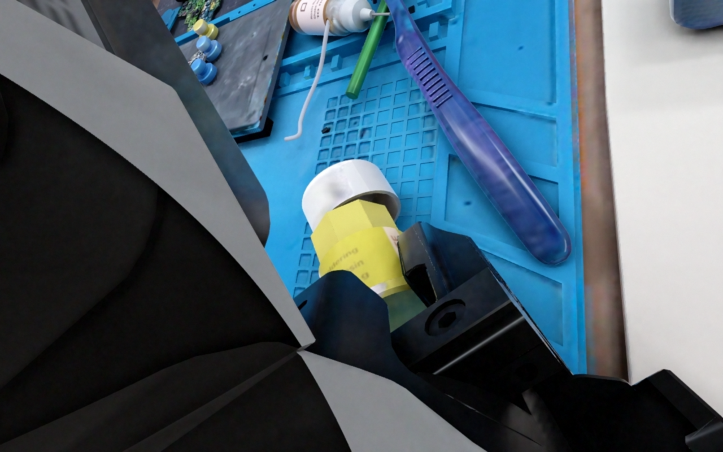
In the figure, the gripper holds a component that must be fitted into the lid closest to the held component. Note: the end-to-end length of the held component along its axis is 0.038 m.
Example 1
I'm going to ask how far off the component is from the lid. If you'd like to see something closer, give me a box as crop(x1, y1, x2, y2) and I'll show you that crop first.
crop(200, 140, 430, 370)
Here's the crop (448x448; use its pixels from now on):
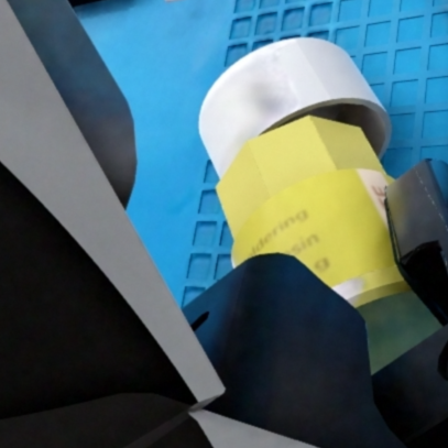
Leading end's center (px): (295, 176)
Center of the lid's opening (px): (311, 162)
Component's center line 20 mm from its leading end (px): (333, 259)
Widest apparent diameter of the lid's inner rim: 166 px
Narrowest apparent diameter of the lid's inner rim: 89 px
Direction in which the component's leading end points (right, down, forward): [-0.34, -0.71, 0.62]
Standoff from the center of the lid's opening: 3 mm
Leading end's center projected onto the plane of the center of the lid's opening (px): (289, 165)

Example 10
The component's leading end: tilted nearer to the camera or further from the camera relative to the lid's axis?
Further

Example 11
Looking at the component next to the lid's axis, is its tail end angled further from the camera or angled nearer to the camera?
Nearer

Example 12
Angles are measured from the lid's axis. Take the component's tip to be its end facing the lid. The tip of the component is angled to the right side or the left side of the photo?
It is angled to the right side.

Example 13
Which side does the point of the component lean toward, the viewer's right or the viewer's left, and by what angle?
The viewer's right, 3°

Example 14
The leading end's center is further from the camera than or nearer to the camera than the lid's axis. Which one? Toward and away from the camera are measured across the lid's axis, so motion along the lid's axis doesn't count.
Nearer

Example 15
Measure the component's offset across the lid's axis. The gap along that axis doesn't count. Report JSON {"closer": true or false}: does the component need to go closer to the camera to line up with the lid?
{"closer": false}
